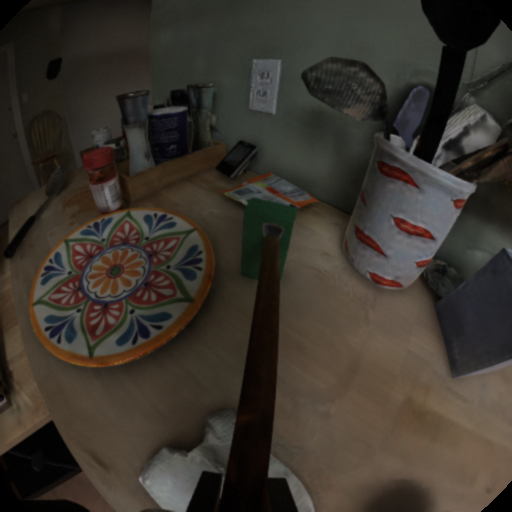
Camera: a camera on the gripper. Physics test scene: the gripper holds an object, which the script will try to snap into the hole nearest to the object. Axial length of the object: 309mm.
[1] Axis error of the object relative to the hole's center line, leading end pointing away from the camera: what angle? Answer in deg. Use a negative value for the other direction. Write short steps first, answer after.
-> Leading end at [271, 241]
50 mm back along its center line: [269, 271]
If it were straight, that would be at [256, 278]
The difference has a component of 9.2 px nearer to the camera
At about 0.84 px/mm, that's 9.2 / 0.84 = 11.0 mm
Its back end leans asin(11.0 / 50) = 13° that way, so its leading end points further from the camera
So: 13

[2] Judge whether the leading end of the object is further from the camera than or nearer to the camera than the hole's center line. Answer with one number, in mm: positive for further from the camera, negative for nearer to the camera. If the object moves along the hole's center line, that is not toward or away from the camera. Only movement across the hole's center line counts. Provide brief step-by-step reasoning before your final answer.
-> Leading end at [271, 241], hole at [272, 231]
Gap along the axis ≈ 11.9 mm
Pushed straight in, it lands at [274, 233]
Its miss has a component of 1.5 px further from the camera
Scale that way ≈ 0.8 px/mm
Offset = 1.5 / 0.8 = 1.9 mm
So: 1.9

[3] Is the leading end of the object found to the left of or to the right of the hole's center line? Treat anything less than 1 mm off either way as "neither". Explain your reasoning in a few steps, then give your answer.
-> Leading end at [271, 241], hole at [272, 231]
Gap along the axis ≈ 11.9 mm
Pushed straight in, it lands at [274, 233]
Its miss has a component of 2.4 px to the right
Scale that way ≈ 1.01 px/mm
Offset = 2.4 / 1.01 = 2.4 mm
So: right

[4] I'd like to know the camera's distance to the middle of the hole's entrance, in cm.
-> 23.2 cm
